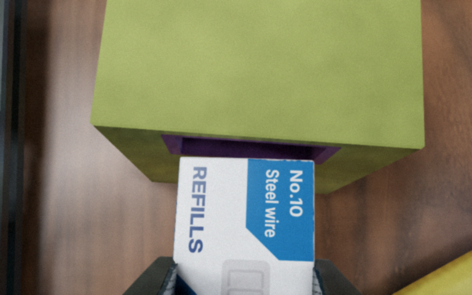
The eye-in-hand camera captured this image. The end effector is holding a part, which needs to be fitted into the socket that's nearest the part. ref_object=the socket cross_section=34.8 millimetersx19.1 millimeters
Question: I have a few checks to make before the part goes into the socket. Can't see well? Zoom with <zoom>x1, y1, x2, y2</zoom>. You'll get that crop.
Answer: <zoom>120, 25, 390, 295</zoom>
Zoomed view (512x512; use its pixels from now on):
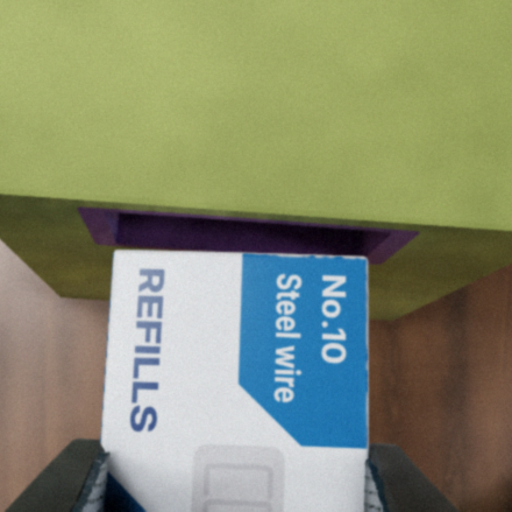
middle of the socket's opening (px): (243, 238)
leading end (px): (240, 263)
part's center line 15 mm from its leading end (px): (236, 385)
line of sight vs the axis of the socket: 78 degrees
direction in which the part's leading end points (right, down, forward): [0.04, -0.97, 0.23]
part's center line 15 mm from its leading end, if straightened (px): (233, 385)
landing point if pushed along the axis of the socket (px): (242, 231)
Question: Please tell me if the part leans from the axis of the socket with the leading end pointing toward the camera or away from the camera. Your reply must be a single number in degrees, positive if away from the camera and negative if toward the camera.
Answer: +1
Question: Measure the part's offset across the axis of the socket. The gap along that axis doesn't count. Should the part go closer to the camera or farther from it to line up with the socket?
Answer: Farther
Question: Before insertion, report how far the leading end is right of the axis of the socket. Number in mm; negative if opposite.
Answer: 0
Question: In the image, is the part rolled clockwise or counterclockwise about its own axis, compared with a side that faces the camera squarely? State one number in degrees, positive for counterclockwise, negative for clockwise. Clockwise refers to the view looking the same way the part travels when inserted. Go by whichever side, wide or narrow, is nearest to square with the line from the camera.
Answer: +1
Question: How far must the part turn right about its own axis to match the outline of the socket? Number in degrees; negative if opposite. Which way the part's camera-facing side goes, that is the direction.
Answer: +4
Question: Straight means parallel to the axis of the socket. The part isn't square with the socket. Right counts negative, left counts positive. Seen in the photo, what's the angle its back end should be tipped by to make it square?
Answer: 2°
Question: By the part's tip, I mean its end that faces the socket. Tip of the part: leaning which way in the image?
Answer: Left
